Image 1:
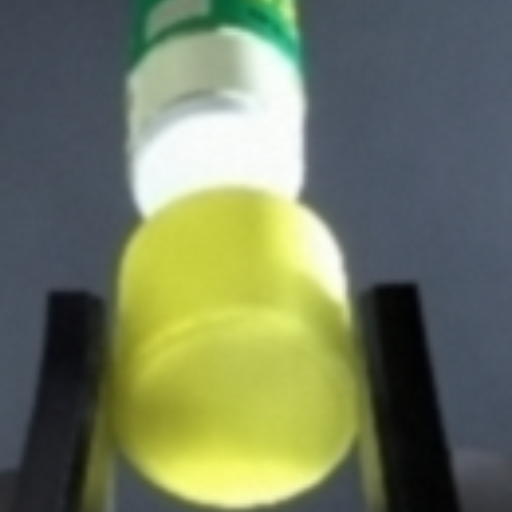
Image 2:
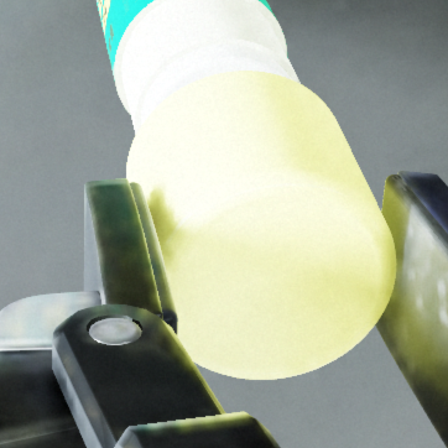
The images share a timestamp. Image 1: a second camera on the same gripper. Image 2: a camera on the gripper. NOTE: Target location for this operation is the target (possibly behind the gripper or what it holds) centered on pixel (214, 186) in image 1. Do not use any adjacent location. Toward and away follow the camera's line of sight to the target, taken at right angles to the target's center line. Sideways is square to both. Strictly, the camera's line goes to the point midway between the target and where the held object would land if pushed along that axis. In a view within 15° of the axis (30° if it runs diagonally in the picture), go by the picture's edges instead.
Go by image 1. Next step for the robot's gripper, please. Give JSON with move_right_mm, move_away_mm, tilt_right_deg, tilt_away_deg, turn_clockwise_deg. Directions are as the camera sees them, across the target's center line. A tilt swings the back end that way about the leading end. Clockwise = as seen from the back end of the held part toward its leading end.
{"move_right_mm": -2.3, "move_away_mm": -3.9, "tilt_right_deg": 0, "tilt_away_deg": 1, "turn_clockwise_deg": 0}
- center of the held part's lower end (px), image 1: [231, 281]
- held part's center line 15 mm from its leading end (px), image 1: [233, 346]
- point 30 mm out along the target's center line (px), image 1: [214, 303]
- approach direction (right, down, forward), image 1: [0.01, -0.52, 0.86]
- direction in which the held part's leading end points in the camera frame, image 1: [0.00, -0.51, 0.86]
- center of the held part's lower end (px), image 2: [235, 169]
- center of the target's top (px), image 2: [225, 132]
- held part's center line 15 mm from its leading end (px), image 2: [254, 225]
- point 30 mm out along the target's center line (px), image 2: [262, 232]
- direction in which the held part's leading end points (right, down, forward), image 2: [-0.03, -0.50, 0.87]
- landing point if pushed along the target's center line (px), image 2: [213, 109]
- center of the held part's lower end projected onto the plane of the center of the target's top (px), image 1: [230, 208]
